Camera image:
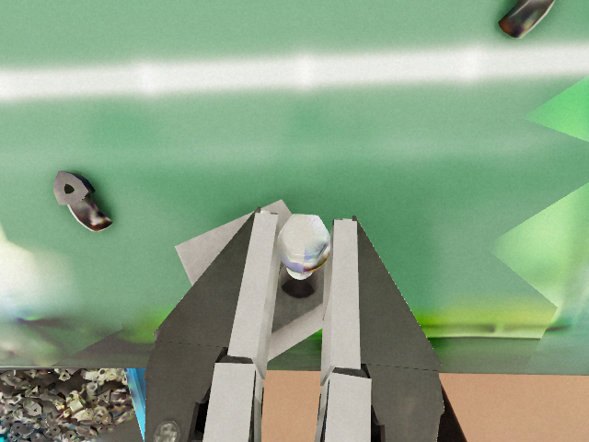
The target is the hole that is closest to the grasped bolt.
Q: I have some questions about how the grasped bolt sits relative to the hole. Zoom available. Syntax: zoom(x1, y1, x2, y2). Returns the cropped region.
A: zoom(220, 150, 390, 320)
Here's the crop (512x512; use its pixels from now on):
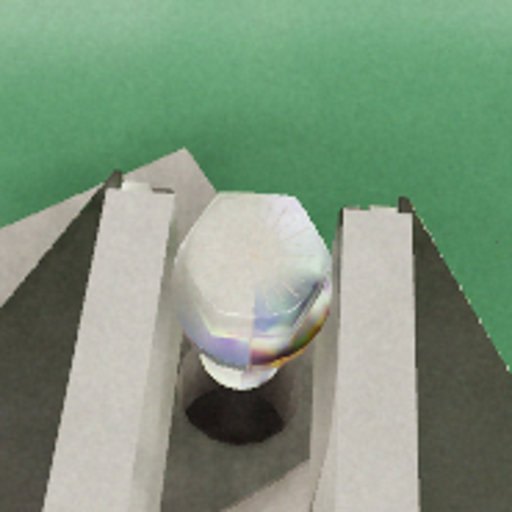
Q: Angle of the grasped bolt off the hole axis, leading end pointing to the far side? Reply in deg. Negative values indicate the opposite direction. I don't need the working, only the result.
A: 10.3
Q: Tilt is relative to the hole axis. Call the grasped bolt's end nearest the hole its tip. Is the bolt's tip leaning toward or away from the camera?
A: It's leaning away from the camera.
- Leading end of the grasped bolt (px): (241, 349)
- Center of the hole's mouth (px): (239, 384)
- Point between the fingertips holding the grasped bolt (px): (252, 289)
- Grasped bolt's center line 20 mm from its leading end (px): (249, 293)
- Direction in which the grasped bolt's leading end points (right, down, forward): [-0.02, 0.40, 0.92]
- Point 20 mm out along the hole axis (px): (250, 309)
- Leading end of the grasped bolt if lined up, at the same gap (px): (245, 348)
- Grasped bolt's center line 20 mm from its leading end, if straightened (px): (253, 260)
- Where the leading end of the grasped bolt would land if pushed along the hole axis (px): (236, 386)
